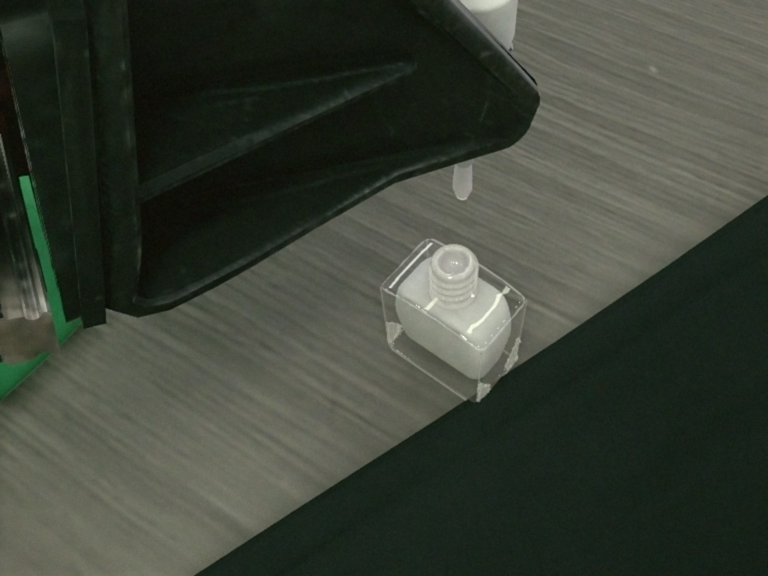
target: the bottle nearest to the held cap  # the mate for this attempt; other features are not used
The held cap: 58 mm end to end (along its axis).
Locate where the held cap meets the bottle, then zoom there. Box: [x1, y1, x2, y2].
[360, 160, 530, 330]
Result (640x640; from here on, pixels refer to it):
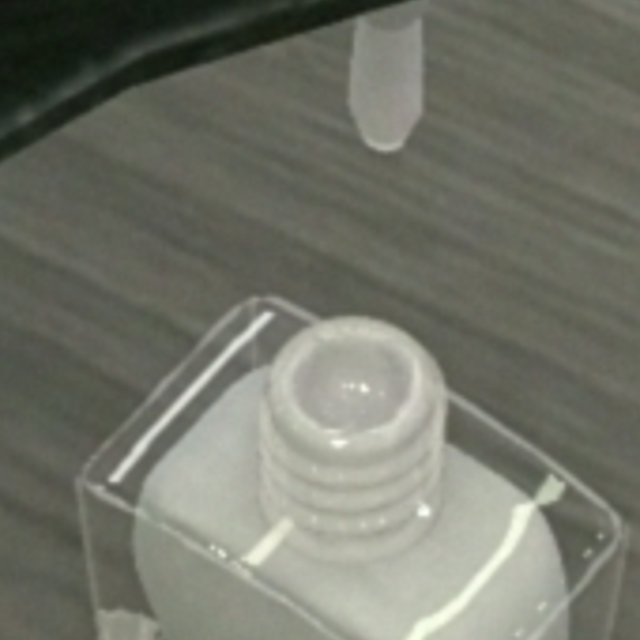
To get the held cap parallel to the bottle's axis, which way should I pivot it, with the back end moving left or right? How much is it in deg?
1 degree left
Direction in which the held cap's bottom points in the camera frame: [0.04, 0.55, 0.84]
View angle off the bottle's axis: 35 degrees
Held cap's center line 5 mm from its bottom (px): (386, 82)
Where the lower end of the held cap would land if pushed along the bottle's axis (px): (378, 323)
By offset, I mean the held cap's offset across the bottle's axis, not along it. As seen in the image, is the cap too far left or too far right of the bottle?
Too far right
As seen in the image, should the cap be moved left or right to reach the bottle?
Left
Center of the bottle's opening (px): (352, 379)
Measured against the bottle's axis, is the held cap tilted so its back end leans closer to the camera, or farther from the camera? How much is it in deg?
1 degree closer
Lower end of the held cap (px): (383, 137)
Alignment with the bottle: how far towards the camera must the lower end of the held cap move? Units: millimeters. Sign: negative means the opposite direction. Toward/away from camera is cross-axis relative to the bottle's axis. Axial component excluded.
4.4
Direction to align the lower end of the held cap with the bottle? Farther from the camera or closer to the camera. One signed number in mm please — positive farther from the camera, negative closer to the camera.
-4.4
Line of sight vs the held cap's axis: 39 degrees
